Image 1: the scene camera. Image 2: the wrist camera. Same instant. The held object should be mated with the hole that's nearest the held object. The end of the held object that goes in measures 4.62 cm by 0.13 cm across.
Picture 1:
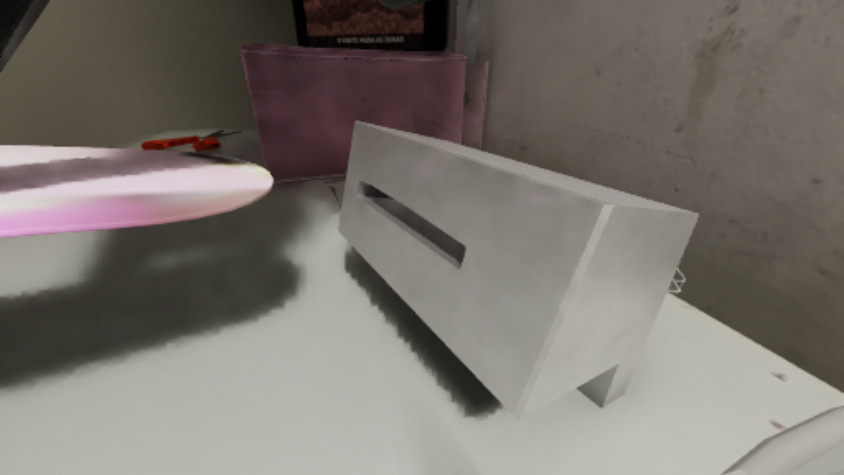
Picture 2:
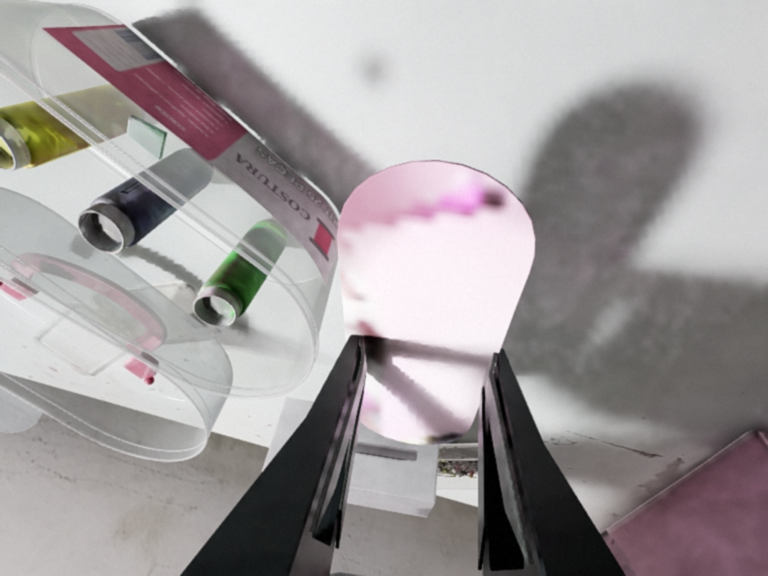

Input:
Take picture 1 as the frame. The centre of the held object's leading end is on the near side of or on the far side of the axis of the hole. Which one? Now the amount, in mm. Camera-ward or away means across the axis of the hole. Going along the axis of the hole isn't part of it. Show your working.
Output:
Picture 1: leading end at [271, 175], hole at [398, 213]
Picture 2: leading end at [406, 441], hole at [365, 448]
Let g be the gap along the axis, d the offset away from picture 1's camera, and s the offset downward in picture 1
s ≈ -7.3 mm
In picture 1 it looks 31.7 mm out along the axis: 0.84 g + 0.54 d + 0.03 s = 31.7
In picture 2 it looks 17.9 mm across the axis (right is positive): 1.0 d - 0.05 s = 17.9
Solving: g = 26.7 mm, d = 17.5 mm
Final answer: 17.5 mm to the far side

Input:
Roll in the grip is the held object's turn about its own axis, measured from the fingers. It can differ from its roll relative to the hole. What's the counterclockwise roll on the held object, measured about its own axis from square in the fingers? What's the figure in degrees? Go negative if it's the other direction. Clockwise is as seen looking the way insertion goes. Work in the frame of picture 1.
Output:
-3

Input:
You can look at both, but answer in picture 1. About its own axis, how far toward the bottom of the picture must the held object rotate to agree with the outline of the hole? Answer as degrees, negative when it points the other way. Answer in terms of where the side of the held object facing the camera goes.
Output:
-2

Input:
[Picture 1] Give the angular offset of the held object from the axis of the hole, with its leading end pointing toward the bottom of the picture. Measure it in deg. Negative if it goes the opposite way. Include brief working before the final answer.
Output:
Leading end at [271, 175]
30 mm back along its center line: [103, 178]
If it were straight, that would be at [100, 159]
The difference has a component of 18.5 px toward the bottom of the picture
At about 5.3 px/mm, that's 18.5 / 5.3 = 3.5 mm
Its back end leans asin(3.5 / 30) = 7° that way, so its leading end points toward the top of the picture
Final answer: -7
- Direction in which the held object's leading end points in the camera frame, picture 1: [0.81, -0.13, 0.57]
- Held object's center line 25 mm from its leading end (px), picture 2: [410, 413]
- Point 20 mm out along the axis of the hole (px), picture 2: [365, 434]
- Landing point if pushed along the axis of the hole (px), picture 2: [402, 459]
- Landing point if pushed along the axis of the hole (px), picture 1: [368, 184]
